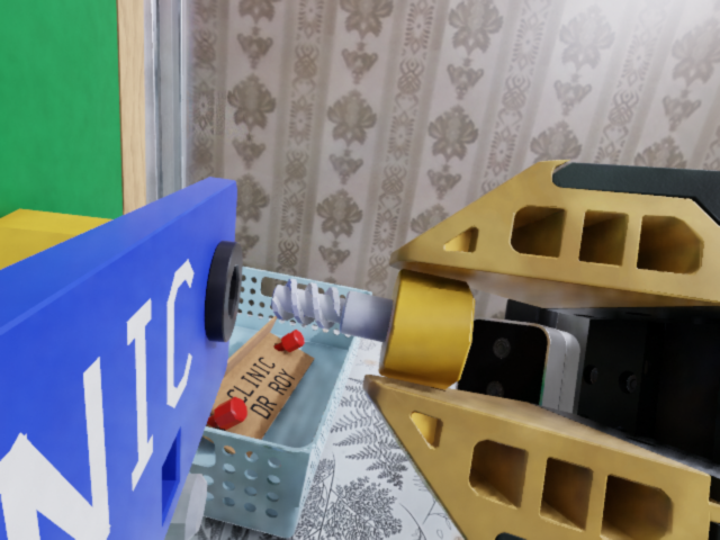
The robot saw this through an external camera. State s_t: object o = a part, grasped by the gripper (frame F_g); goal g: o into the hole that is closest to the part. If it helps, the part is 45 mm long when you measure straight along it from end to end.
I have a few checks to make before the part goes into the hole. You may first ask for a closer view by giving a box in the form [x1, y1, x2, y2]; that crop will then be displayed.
[160, 140, 440, 420]
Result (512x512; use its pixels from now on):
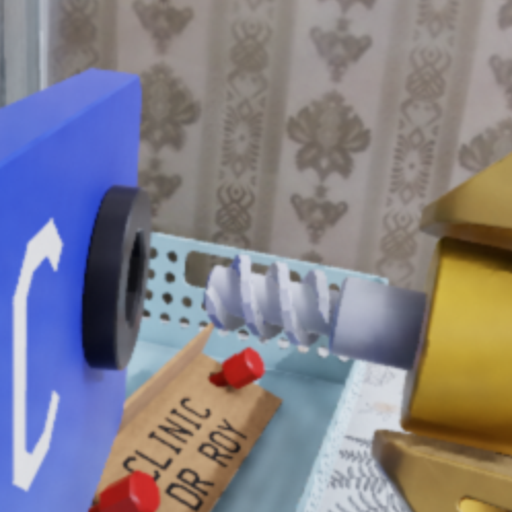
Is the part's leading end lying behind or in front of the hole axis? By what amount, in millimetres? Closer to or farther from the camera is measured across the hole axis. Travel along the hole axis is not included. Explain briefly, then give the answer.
Leading end at (210, 287), hole at (135, 278)
Gap along the axis ≈ 9.7 mm
Pushed straight in, it lands at (134, 280)
Its miss has a component of 1.0 px toward the viewer
Scale that way ≈ 1.17 px/mm
Offset = 1.0 / 1.17 = 0.9 mm
=> 0.9 mm in front
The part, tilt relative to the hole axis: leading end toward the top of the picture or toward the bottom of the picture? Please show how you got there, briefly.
Leading end at (210, 287)
30 mm back along its center line: (433, 335)
If it were straight, that would be at (430, 308)
The difference has a component of 25.8 px toward the bottom of the picture
At about 7.49 px/mm, that's 25.8 / 7.49 = 3.4 mm
Its tail end leans asin(3.4 / 30) = 7° that way, so its leading end points toward the top of the picture
=> Up
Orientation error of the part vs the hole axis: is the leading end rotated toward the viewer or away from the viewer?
Away
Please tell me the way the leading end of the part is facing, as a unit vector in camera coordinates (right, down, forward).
[-0.98, -0.21, 0.04]
